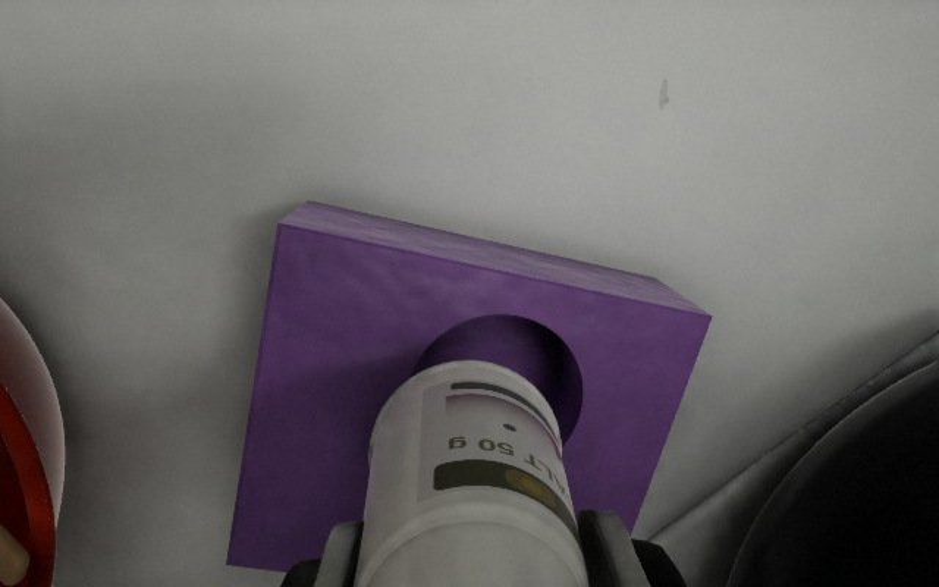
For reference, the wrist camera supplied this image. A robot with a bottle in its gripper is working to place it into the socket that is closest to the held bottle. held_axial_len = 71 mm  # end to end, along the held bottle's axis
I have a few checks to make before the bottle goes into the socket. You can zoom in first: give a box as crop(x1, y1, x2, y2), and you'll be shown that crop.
crop(290, 97, 780, 587)
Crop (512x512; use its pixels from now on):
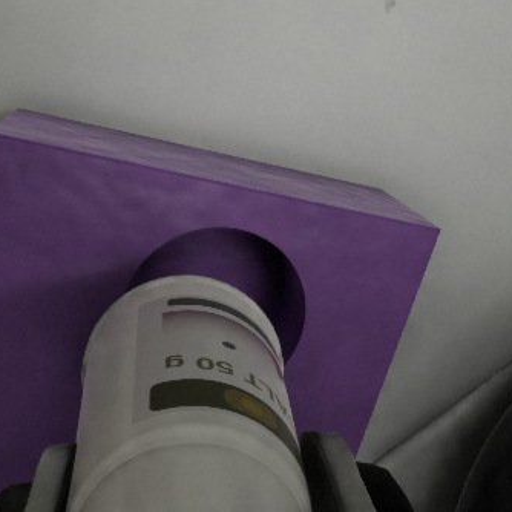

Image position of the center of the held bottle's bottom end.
[183, 371]

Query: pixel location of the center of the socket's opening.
[213, 318]

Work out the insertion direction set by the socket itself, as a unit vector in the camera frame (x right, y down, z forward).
[-0.09, -0.29, 0.95]

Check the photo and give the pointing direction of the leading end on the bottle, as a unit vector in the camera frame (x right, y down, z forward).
[-0.02, -0.21, 0.98]

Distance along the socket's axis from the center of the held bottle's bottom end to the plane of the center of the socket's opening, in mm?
15.2 mm

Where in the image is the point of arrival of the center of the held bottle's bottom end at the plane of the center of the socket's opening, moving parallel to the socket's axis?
[178, 337]

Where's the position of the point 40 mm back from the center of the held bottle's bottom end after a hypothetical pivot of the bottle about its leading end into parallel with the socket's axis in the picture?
[202, 505]

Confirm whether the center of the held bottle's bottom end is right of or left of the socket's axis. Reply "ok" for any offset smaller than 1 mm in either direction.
left

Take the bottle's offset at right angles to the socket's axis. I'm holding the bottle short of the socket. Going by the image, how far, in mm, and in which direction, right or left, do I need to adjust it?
9.7 mm, right

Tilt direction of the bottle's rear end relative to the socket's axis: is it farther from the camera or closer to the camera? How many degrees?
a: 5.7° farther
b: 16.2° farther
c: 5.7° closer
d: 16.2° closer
c

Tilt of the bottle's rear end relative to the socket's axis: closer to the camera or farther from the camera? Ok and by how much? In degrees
closer, 5.7°

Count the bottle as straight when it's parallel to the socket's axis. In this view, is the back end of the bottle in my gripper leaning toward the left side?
Yes

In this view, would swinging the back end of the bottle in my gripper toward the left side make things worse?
Yes

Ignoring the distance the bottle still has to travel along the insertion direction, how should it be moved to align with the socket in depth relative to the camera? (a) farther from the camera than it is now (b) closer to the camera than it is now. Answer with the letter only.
b

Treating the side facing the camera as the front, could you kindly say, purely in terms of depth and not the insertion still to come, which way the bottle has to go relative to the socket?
Toward the front
